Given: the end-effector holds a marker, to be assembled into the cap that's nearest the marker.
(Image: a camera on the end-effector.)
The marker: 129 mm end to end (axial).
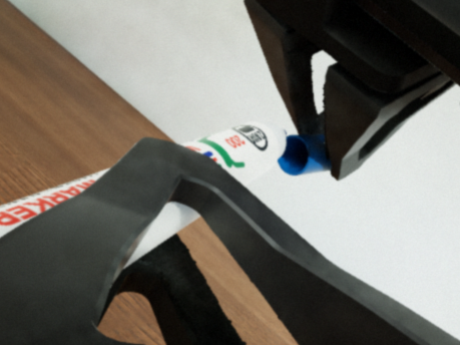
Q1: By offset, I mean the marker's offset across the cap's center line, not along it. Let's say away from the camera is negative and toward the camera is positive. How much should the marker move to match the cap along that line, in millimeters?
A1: -5.3 mm

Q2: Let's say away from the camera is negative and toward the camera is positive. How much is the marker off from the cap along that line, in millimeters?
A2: +5.3 mm

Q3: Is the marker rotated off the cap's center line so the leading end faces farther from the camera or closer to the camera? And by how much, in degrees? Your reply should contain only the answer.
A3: 17° farther

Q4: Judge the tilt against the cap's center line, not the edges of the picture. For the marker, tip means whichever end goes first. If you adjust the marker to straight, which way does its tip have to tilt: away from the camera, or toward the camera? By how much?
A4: Toward the camera, 17 degrees

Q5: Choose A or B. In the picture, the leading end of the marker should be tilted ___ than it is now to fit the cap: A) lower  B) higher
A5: A

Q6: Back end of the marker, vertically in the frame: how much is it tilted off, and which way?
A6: 9°, down

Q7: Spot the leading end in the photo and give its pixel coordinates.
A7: x=283, y=133

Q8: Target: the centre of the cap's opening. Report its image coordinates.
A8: x=292, y=155

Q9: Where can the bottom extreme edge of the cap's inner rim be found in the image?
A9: x=293, y=173

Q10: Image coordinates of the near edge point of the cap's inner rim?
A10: x=308, y=154

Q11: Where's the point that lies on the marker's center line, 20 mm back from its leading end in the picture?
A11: x=263, y=143

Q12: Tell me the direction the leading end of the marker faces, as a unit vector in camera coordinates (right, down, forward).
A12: [0.34, -0.23, 0.91]

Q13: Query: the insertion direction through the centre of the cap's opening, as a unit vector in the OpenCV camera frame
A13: [0.60, -0.07, 0.80]

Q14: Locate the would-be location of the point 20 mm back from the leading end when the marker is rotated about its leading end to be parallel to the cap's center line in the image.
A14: x=246, y=133

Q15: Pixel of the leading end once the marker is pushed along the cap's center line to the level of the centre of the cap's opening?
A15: x=304, y=133
